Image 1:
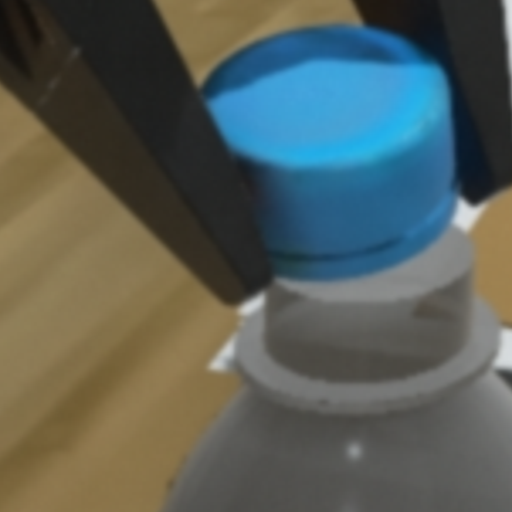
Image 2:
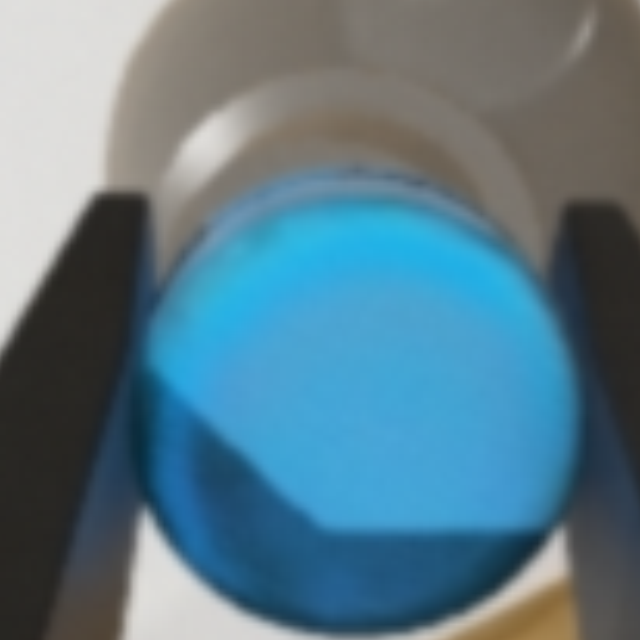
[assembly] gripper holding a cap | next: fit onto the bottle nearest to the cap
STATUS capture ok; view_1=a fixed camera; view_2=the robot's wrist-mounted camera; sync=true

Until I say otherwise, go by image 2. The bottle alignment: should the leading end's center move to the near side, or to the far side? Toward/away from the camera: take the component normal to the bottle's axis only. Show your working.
Image 2: leading end at [352, 375], bottle at [320, 297]
Image 1: leading end at [330, 198], bottle at [370, 253]
Let g be the gap along the axis, d the offset away from image 2's camera, and s the offset to the right in image 2
s ≈ 3.9 mm
In image 2 it looks 5.0 mm out along the axis: 0.37 g + 0.93 d - 0.04 s = 5.0
In image 1 it looks 6.9 mm out along the axis: 0.9 g + 0.42 d - 0.12 s = 6.9
Solving: g = 6.9 mm, d = 2.8 mm
Answer: near side
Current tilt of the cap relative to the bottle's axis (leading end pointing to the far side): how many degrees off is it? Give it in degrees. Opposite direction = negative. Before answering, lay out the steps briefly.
Leading end at [352, 375]
10 mm back along its center line: [359, 409]
If it were straight, that would be at [339, 431]
The difference has a component of 25.3 px to the near side
At about 12.86 px/mm, that's 25.3 / 12.86 = 2.0 mm
Its back end leans asin(2.0 / 10) = 12° that way, so its leading end points to the far side
Answer: 12
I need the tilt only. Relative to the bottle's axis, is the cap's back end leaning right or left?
right
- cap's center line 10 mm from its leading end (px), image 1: [323, 132]
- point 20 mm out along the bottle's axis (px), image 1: [362, 103]
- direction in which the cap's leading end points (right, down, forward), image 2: [-0.07, -0.03, 1.00]
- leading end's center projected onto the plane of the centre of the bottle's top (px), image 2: [360, 342]
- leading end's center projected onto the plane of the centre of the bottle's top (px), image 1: [333, 249]
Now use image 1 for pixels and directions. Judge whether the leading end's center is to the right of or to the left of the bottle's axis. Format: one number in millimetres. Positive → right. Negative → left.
-4.5
